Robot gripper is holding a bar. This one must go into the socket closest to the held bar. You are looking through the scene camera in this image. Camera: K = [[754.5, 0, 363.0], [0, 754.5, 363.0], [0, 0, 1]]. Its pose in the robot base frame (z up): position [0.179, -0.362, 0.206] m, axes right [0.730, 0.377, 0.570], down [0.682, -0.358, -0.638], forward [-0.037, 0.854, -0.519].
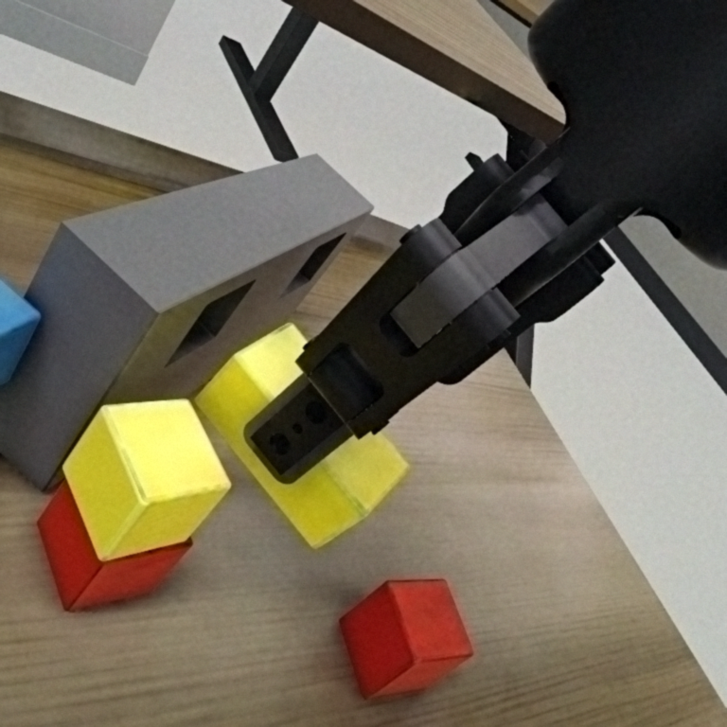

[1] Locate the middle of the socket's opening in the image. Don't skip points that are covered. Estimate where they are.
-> (211, 322)
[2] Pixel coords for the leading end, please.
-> (242, 359)
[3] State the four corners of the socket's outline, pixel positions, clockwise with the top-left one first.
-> (207, 304), (257, 278), (214, 337), (163, 368)
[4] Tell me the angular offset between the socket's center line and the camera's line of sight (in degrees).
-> 77°
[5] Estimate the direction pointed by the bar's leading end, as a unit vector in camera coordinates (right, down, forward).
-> [-0.64, -0.77, 0.04]
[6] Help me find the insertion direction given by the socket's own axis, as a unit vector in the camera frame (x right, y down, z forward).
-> [-0.73, -0.68, 0.04]
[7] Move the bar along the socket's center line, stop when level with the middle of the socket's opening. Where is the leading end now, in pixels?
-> (205, 325)
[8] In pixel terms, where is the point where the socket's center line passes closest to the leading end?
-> (247, 356)
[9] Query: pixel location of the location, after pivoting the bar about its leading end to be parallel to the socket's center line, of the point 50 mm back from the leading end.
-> (356, 467)
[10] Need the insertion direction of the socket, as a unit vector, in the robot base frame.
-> [-1.00, 0.00, 0.00]
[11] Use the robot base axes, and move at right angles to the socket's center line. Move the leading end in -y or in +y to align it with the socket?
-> +y
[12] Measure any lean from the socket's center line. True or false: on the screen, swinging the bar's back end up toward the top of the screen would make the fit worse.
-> False
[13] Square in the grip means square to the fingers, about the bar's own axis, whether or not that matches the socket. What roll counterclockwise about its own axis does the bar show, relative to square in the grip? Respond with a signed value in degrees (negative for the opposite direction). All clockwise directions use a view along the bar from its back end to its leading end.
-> 12
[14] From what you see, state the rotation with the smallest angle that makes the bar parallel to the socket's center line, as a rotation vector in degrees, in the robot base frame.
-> [0, -6, 4]
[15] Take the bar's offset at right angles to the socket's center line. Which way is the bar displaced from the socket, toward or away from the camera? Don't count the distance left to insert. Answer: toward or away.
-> toward
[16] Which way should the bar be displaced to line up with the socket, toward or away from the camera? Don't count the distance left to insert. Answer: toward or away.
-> away
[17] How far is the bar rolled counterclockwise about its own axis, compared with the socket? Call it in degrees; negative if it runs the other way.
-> 9
